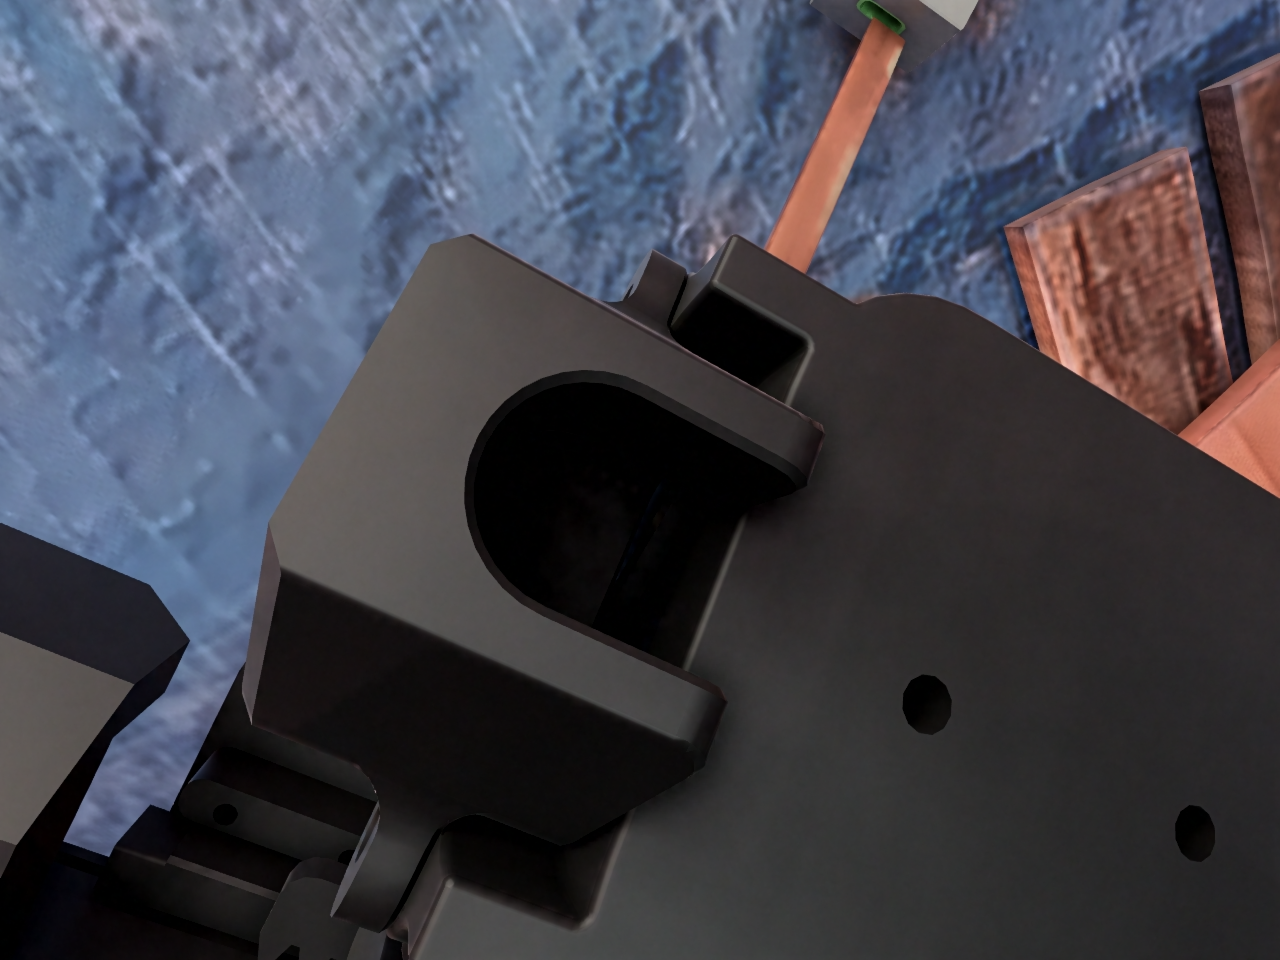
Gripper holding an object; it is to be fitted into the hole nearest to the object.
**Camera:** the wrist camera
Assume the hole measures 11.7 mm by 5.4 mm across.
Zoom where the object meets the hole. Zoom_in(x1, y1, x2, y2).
zoom_in(780, 0, 980, 200)
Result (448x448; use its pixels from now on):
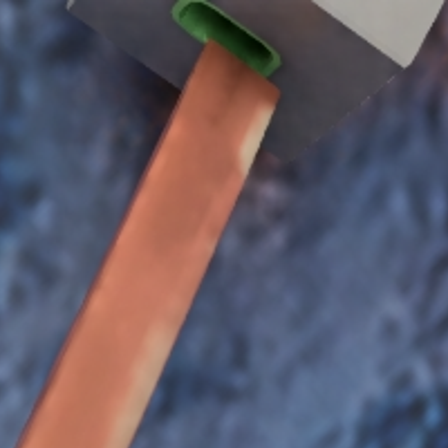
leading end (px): [244, 66]
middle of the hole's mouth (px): [225, 37]
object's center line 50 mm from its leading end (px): [79, 418]
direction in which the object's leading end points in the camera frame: [0.42, -0.88, 0.22]
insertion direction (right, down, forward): [0.47, -0.88, -0.03]
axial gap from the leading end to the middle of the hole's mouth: 2.4 mm
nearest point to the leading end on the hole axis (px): [215, 55]
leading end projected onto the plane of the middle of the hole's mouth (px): [254, 47]

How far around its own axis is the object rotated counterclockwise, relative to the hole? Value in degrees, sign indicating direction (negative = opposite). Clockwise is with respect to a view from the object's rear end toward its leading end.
-2

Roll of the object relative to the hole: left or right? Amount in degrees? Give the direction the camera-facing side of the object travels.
right, 2°

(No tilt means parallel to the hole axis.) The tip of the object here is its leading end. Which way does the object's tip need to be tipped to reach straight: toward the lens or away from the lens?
Toward the lens, by 14°.

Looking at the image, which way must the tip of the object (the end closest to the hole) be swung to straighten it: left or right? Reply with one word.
right

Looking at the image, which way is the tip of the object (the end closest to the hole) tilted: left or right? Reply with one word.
left

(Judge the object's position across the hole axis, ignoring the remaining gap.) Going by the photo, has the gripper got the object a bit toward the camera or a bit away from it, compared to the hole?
A bit toward the camera, 0.7 mm.

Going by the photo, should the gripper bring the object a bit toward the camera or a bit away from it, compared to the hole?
A bit away from the camera, 0.7 mm.

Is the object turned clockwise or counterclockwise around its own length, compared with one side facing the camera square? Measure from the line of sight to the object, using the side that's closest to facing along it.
clockwise
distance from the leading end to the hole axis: 3.5 mm
